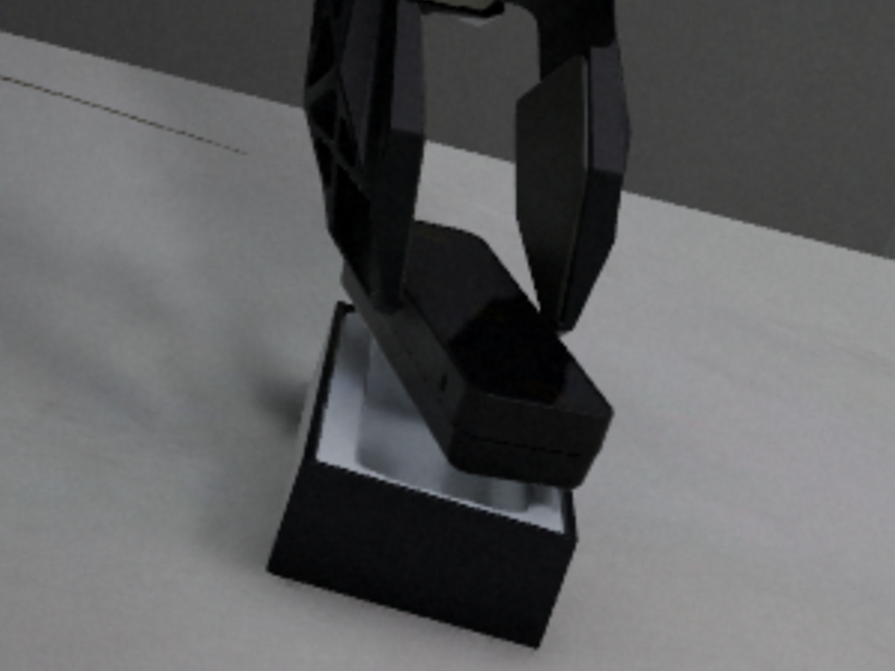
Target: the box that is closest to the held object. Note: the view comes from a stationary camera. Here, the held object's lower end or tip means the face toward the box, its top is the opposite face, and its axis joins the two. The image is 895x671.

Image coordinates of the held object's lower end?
(452, 381)
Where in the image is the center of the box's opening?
(446, 408)
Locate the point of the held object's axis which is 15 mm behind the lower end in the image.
(476, 307)
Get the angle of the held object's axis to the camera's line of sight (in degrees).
70°
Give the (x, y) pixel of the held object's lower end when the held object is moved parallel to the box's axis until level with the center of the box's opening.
(443, 407)
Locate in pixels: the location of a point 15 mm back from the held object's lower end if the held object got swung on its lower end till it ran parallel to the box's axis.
(478, 306)
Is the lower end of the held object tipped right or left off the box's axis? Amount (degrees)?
right, 1°
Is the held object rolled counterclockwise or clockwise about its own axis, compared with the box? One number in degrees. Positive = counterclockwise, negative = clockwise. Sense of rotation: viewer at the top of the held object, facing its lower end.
18
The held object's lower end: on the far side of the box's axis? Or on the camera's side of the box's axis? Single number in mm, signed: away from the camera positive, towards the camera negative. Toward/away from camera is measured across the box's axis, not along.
-0.4
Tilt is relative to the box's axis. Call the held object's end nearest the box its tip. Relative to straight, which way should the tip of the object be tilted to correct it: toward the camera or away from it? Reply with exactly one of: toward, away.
toward
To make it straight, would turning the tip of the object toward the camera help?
Yes
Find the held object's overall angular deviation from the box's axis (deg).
4°
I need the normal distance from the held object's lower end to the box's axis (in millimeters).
0.6 mm
